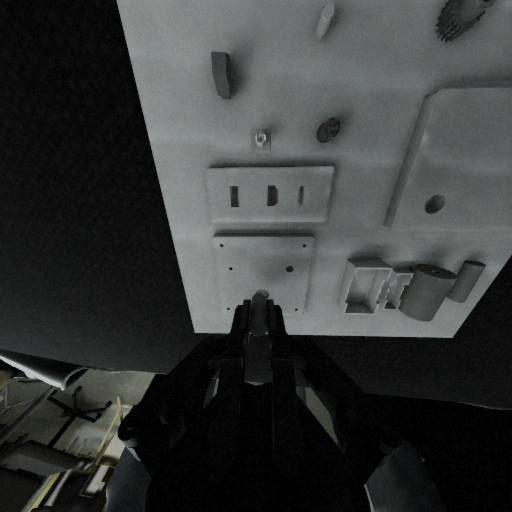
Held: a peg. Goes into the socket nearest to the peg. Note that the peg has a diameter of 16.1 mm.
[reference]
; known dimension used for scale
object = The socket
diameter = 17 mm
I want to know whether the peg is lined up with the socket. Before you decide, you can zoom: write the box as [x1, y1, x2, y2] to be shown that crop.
[210, 270, 330, 390]
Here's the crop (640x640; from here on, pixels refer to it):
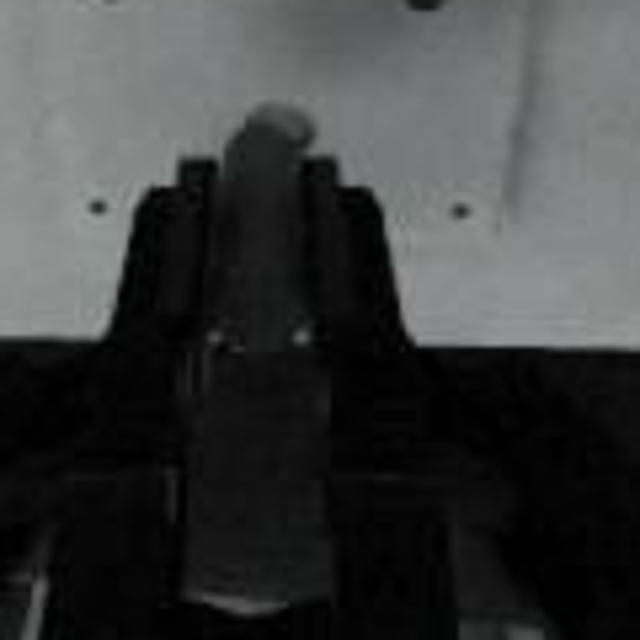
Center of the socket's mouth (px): x=279, y=132
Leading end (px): x=260, y=158
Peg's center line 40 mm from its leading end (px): x=257, y=274
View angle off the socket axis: 38°
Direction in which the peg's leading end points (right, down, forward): [0.03, -0.22, 0.98]
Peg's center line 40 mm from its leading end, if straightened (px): x=257, y=315
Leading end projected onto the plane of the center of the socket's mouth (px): x=261, y=98

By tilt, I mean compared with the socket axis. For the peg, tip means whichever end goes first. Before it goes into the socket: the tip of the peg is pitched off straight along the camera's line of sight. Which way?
Away from the lens

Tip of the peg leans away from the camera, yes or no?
Yes

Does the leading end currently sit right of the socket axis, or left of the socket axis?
Left

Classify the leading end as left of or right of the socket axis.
Left

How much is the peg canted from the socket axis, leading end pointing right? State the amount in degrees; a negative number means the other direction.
0

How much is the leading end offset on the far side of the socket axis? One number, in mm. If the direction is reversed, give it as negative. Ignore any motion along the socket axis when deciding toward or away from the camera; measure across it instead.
-9.6
